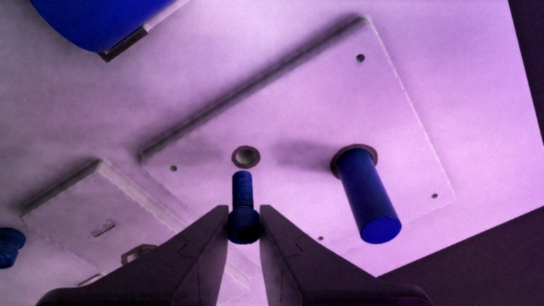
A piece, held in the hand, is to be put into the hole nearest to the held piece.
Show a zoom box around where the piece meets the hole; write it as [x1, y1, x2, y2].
[180, 120, 320, 260]
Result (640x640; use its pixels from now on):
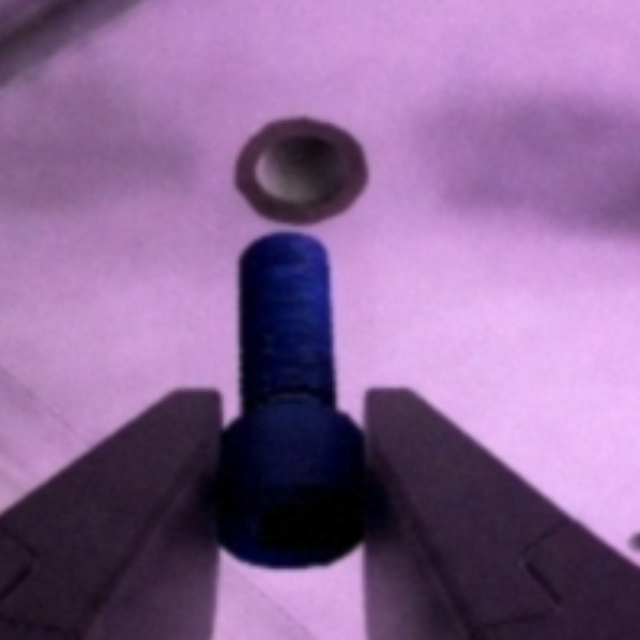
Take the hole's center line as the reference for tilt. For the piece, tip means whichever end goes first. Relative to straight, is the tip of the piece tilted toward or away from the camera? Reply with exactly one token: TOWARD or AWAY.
TOWARD
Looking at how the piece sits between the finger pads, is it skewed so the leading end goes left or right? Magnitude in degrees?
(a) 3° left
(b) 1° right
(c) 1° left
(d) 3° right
a
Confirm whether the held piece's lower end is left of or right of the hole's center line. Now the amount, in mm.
left, 2.2 mm
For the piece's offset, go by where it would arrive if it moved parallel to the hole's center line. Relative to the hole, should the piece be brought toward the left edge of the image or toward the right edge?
It should be brought toward the right edge.
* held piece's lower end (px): (283,261)
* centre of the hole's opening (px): (301,172)
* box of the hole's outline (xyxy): [255, 136, 347, 208]
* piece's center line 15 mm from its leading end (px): (288,396)
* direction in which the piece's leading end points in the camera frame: [-0.08, -0.72, 0.69]
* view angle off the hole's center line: 39°
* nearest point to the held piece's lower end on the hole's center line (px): (308,261)
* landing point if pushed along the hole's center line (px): (278,172)
